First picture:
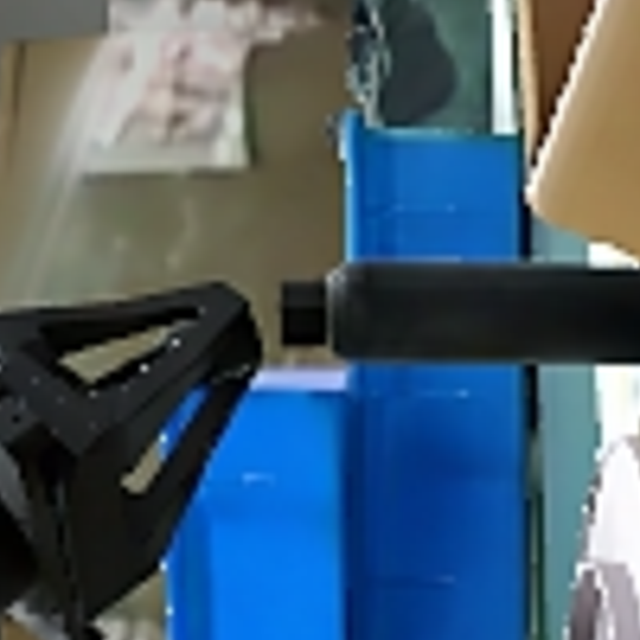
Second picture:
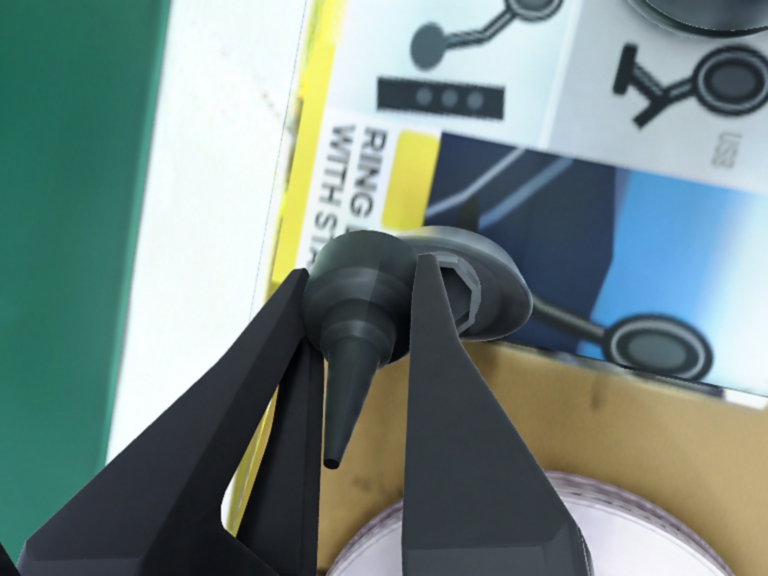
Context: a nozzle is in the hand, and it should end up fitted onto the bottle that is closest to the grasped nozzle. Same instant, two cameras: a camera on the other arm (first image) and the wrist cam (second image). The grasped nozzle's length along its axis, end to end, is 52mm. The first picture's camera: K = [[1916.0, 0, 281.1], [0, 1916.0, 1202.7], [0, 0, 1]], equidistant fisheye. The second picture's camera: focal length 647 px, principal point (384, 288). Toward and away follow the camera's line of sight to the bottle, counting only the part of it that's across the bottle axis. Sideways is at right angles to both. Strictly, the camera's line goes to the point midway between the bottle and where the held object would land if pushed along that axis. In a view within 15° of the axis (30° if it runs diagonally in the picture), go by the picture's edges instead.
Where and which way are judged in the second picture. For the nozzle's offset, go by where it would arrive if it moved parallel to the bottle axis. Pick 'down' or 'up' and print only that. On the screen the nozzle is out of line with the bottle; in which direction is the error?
up
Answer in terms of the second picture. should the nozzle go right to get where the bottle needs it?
yes
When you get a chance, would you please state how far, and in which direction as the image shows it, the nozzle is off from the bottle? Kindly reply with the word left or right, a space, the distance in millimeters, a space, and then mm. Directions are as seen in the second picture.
left 13.8 mm
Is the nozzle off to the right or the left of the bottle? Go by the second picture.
It's off to the left.
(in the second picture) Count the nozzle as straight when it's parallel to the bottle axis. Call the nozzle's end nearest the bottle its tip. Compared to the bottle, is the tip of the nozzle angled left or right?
Left.
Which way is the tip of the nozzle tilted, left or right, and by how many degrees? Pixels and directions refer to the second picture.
Left, 2 degrees
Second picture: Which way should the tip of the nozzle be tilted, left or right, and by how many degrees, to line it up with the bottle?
Right, 2 degrees
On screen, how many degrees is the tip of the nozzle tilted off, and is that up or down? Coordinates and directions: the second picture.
27°, up
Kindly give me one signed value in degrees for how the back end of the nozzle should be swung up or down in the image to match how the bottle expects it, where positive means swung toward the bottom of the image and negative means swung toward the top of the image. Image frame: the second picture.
-27°
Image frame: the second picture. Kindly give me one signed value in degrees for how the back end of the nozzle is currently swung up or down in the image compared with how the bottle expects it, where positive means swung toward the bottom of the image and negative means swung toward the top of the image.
+27°
